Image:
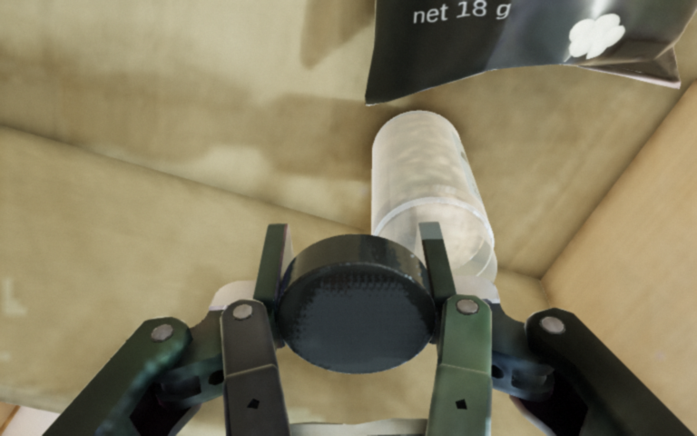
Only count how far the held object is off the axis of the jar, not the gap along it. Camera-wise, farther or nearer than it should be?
Nearer

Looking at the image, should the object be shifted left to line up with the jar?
No
